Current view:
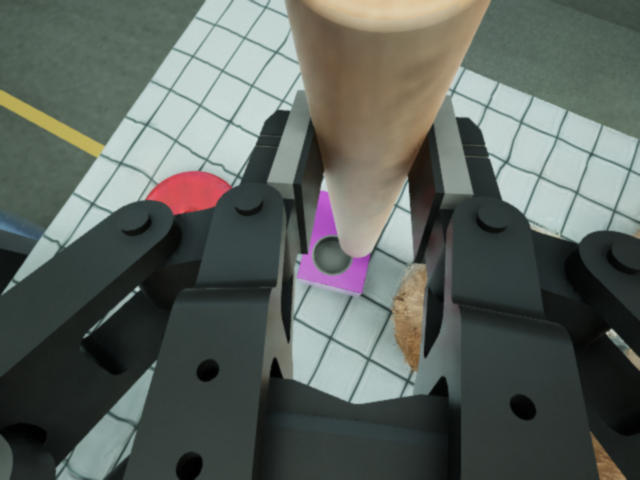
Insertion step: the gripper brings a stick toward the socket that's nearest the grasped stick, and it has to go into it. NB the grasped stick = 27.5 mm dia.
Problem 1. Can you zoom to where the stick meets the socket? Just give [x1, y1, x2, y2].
[270, 140, 420, 290]
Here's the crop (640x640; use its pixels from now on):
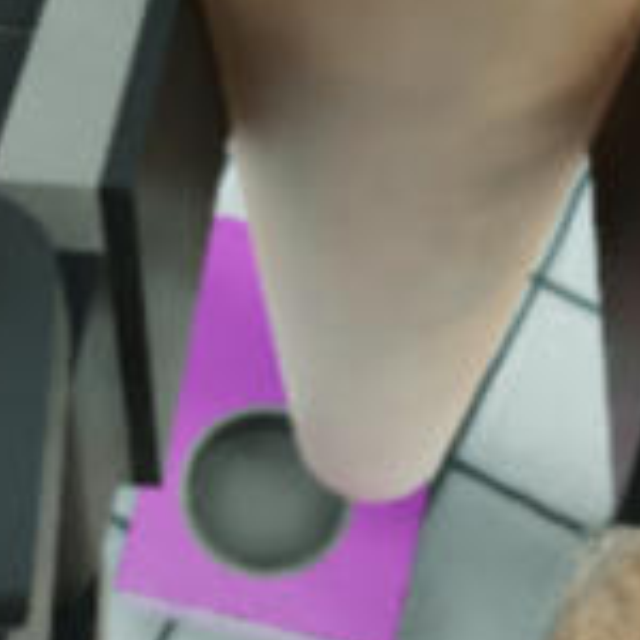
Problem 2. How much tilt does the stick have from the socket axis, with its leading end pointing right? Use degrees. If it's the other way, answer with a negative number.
5
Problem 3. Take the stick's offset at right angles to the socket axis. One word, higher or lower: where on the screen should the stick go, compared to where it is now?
lower
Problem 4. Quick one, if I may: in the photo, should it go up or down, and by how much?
Down, 7 mm
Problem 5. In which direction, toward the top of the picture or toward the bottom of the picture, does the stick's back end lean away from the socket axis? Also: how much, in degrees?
down, 4 degrees
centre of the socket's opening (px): (266, 490)
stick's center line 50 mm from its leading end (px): (378, 374)
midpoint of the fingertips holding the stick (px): (420, 0)
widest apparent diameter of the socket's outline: 162 px
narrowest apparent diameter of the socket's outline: 157 px
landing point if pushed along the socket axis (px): (360, 455)
